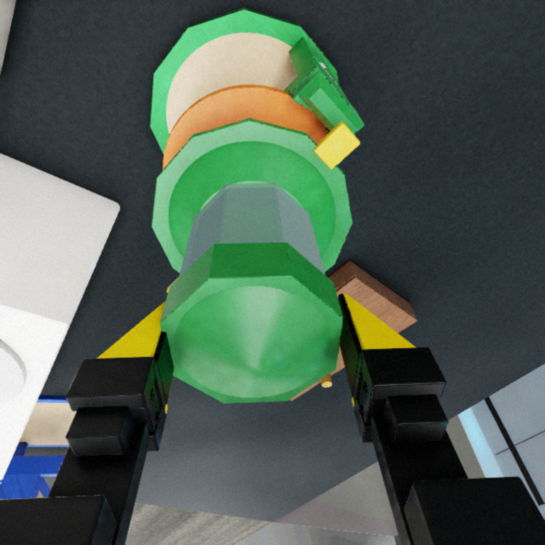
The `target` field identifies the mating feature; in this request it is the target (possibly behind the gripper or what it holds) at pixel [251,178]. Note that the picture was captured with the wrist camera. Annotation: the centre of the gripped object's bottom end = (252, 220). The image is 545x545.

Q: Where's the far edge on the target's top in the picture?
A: (255, 246)

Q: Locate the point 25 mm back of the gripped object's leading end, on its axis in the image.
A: (253, 243)

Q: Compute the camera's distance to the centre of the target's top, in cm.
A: 26.0 cm

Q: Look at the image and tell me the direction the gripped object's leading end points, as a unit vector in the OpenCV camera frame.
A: [-0.04, -0.57, 0.82]

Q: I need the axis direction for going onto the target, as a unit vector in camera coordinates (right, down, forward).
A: [-0.07, -0.67, 0.74]

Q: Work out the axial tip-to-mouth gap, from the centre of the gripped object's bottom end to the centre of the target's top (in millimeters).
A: 45.4

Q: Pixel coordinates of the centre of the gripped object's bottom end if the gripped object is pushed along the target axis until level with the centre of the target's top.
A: (250, 179)

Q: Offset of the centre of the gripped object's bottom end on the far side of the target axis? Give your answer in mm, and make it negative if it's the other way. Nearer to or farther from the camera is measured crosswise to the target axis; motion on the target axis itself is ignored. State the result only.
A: 1.3

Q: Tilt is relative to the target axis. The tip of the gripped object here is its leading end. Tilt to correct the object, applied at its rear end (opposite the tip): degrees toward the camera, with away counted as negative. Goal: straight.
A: -7°

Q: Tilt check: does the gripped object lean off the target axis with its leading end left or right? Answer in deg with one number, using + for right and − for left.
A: 1

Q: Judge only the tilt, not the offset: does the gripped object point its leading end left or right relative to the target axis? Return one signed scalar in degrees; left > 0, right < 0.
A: -1
